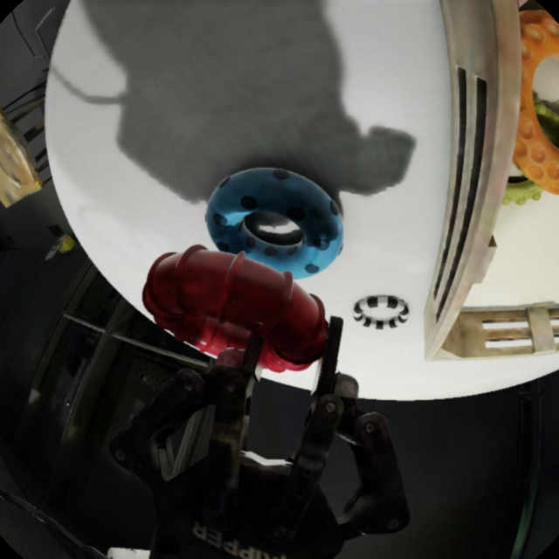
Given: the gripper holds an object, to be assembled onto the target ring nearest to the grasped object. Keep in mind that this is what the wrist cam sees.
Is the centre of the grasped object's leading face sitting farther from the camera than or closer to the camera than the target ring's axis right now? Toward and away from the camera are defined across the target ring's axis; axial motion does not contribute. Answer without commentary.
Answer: closer
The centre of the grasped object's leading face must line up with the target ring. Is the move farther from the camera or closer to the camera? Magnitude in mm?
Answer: 9.2 mm farther
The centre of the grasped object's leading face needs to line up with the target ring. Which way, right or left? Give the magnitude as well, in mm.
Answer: 4.9 mm right
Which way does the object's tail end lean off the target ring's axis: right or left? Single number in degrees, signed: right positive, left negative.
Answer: -1
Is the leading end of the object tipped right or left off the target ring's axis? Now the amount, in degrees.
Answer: 1 deg right
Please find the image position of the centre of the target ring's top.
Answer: (267, 246)
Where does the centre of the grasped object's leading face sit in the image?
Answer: (241, 296)
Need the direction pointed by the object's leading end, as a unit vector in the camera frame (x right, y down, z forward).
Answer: [0.24, -0.81, 0.54]
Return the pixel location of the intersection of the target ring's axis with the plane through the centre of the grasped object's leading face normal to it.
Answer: (247, 306)
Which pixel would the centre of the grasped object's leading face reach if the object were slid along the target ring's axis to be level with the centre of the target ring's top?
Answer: (263, 235)
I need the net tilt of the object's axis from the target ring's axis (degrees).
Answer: 1
